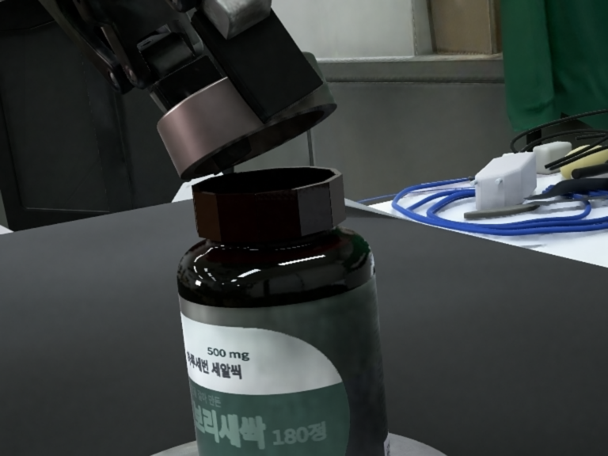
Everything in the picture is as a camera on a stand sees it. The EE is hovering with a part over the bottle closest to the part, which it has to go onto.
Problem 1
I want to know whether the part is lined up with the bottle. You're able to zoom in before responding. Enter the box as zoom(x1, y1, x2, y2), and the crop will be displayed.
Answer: zoom(150, 0, 460, 310)
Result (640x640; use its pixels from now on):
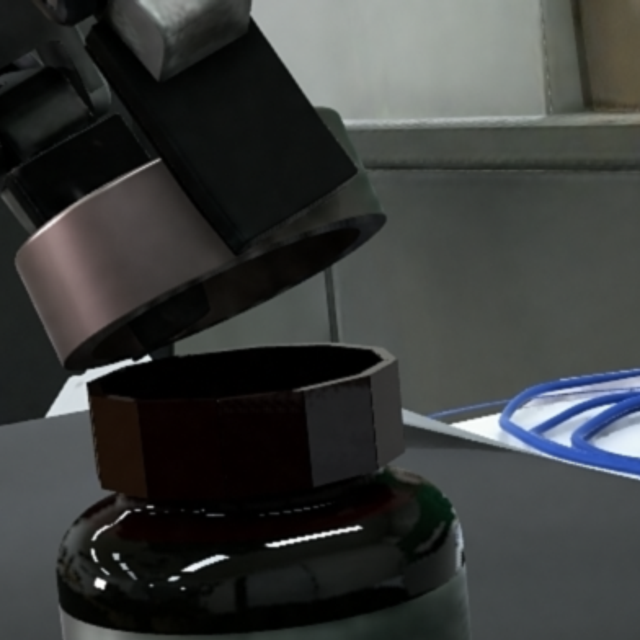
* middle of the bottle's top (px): [240, 370]
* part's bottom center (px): [226, 294]
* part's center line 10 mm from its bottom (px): [198, 235]
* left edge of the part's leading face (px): [64, 369]
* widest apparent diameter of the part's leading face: 356 px
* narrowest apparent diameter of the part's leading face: 51 px
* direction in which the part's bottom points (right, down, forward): [0.42, 0.90, -0.06]
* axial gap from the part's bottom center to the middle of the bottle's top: 12 mm
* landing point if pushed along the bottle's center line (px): [234, 370]
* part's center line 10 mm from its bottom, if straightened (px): [219, 229]

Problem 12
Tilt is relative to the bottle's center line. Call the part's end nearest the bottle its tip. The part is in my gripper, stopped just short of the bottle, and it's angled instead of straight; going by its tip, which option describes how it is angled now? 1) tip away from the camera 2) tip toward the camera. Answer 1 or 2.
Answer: 2

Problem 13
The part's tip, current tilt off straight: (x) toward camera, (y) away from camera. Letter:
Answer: x

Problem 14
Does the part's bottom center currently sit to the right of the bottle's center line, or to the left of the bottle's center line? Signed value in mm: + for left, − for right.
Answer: 1

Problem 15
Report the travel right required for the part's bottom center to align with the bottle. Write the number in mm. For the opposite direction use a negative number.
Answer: 1

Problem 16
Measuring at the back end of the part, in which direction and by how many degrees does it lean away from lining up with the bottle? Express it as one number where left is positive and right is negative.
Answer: +19.0°

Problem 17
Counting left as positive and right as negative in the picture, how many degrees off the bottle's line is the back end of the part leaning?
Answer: 19.0°
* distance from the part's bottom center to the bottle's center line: 1 mm
